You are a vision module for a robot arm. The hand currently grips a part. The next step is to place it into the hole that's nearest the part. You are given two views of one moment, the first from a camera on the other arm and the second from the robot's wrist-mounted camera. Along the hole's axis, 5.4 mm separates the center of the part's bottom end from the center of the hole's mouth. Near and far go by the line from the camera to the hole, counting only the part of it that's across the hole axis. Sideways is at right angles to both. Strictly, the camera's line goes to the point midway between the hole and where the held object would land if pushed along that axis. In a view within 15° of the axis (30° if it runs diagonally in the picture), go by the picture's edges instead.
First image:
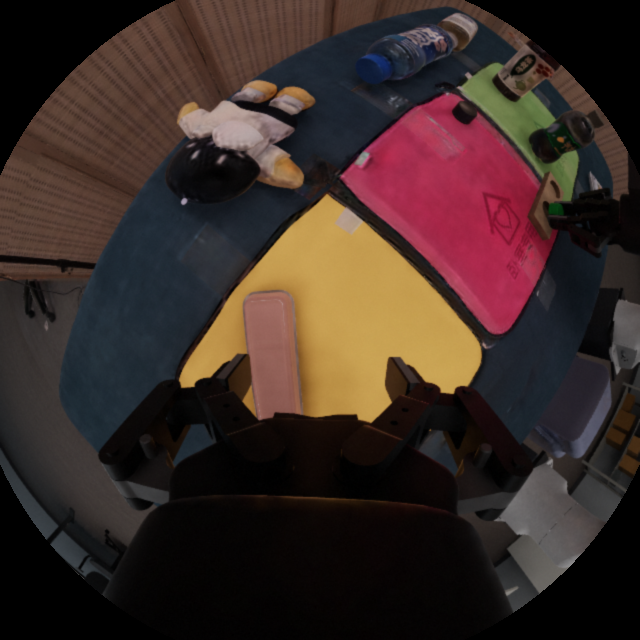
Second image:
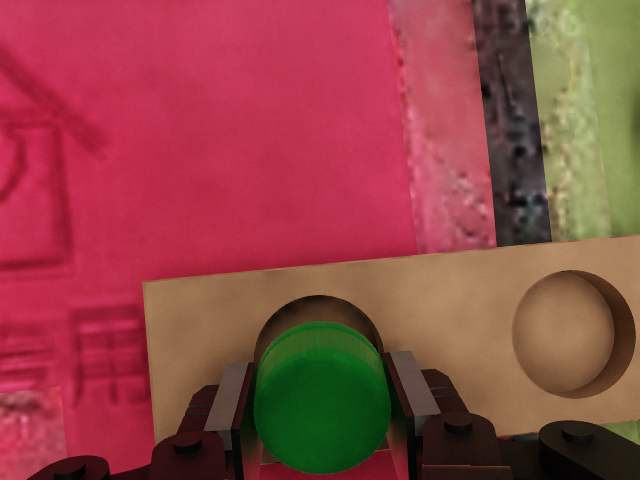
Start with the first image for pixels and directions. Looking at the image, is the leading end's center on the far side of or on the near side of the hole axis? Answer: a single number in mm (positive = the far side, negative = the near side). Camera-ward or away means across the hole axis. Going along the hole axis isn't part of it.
+1

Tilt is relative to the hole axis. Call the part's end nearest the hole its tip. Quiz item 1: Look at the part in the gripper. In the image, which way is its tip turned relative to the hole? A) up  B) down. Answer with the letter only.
A

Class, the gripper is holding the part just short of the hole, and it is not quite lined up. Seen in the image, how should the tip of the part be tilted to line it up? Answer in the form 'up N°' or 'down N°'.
down 18°

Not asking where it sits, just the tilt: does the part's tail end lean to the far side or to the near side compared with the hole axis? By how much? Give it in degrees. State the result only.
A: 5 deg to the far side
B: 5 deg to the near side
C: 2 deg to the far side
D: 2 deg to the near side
A

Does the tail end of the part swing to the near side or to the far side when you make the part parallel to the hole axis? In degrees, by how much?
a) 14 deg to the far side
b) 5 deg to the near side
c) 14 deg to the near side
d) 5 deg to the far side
b
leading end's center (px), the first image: (551, 212)
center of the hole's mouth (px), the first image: (548, 210)
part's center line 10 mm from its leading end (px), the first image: (557, 212)
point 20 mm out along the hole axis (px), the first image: (557, 208)
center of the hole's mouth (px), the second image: (319, 361)
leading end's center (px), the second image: (320, 379)
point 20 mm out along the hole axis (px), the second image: (325, 371)
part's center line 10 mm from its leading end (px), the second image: (322, 399)
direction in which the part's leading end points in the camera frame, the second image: [-0.02, -0.25, 0.97]
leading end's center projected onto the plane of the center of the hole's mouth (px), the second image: (319, 376)
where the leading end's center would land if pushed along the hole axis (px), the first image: (549, 212)
